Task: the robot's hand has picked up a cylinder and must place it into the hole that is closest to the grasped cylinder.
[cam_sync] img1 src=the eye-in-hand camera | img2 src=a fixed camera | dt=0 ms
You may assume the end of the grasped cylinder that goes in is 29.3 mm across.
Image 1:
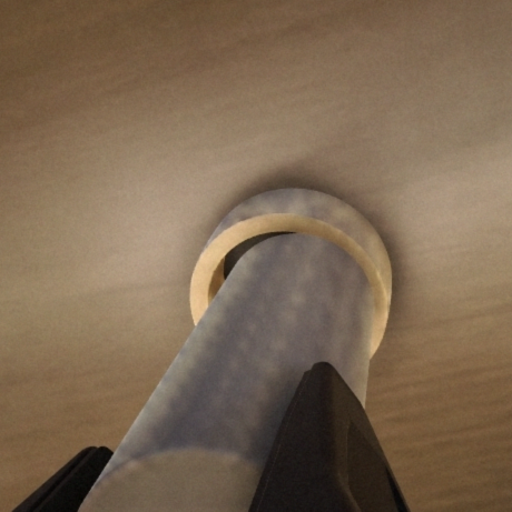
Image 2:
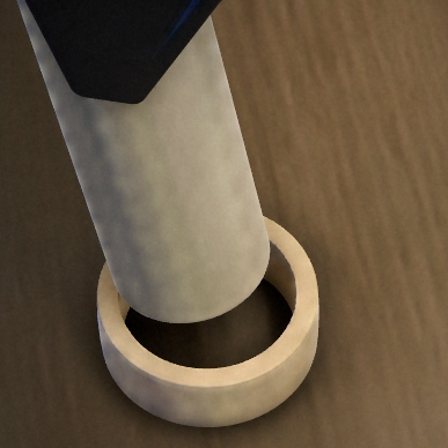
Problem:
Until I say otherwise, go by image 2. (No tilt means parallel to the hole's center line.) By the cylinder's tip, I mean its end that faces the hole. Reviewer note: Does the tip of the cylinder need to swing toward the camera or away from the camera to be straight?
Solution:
The tip needs to swing 4° away from the camera.
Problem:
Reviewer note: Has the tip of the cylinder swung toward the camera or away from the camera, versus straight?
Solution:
The tip has swung 4° toward the camera.
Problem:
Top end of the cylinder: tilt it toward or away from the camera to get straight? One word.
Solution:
toward
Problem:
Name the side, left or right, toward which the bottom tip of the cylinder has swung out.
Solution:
right
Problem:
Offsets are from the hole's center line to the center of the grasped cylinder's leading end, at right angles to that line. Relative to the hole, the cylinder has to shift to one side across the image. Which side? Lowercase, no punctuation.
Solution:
right
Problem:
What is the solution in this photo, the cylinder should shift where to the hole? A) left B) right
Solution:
B
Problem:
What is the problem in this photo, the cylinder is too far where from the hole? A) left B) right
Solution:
A
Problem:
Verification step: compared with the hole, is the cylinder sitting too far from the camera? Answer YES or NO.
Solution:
YES
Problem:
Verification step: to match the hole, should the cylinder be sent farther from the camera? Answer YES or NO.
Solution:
NO
